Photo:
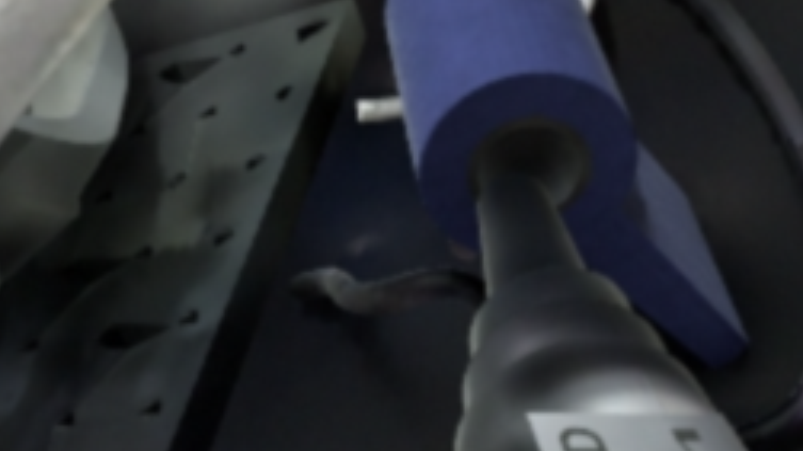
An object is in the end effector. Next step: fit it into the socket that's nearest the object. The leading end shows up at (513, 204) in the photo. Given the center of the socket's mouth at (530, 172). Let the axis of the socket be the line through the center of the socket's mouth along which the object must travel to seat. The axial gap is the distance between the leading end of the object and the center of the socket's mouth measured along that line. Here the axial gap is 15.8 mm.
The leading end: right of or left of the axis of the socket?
Left

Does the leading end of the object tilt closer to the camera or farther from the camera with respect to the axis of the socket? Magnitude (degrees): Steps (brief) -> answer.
If it were straight, the object would be seen about 38° from end-on
It's seen about 33° from end-on
Its back end leans 38 - 33 = 5° closer to the camera, so its leading end points farther from the camera
Answer: Farther, 5°

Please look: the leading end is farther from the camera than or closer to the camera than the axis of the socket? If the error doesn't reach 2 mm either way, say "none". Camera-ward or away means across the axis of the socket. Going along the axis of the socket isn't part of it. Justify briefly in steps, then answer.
Leading end at (513, 204), socket at (530, 172)
Gap along the axis ≈ 15.8 mm
Pushed straight in, it lands at (495, 139)
Its miss has a component of 41.7 px closer to the camera
Scale that way ≈ 5.71 px/mm
Offset = 41.7 / 5.71 = 7.3 mm
Answer: Closer

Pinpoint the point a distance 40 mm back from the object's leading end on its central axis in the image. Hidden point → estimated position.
(570, 393)

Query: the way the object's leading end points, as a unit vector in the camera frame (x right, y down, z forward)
[-0.21, -0.70, 0.69]

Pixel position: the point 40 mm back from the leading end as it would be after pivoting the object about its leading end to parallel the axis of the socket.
(571, 411)
